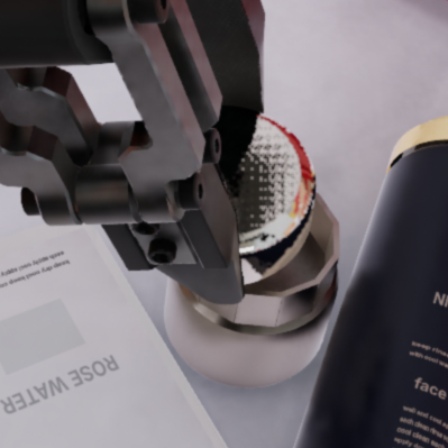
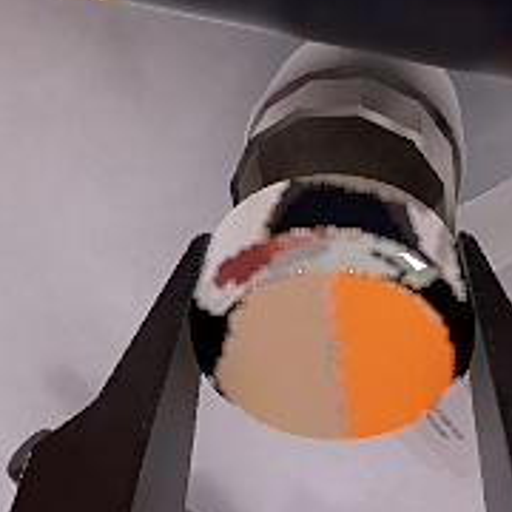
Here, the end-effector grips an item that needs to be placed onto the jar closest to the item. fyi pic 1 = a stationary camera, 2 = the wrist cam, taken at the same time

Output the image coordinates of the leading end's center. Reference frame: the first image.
(223, 208)

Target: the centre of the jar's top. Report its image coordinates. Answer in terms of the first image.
(263, 232)

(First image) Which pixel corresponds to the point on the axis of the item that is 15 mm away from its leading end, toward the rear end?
(224, 170)

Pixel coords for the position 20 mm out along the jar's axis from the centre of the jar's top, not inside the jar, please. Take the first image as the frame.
(275, 175)

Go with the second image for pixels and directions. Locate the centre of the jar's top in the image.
(340, 210)

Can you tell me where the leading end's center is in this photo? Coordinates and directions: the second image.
(332, 281)

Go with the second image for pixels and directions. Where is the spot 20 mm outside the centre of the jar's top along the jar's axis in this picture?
(320, 297)

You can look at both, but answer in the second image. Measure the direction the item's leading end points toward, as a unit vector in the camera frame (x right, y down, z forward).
[0.05, -0.47, 0.88]

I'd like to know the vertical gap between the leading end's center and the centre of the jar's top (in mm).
5 mm

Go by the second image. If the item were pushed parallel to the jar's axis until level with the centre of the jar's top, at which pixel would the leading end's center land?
(336, 261)

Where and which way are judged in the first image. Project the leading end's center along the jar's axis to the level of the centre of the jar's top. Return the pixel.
(220, 222)

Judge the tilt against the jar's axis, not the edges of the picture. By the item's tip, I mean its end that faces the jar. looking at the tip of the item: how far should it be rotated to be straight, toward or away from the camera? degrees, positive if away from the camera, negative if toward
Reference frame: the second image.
+3°

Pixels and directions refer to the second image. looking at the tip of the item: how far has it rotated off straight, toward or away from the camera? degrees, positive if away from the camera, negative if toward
-3°

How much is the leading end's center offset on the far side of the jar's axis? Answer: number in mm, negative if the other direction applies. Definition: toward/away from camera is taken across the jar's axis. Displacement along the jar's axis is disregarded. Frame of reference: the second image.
10

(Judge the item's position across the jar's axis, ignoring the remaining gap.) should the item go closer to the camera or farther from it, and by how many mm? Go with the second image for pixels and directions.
closer to the camera, 10 mm

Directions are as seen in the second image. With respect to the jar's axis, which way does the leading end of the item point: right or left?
Left

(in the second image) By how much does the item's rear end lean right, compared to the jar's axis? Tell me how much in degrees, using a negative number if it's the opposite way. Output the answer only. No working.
8
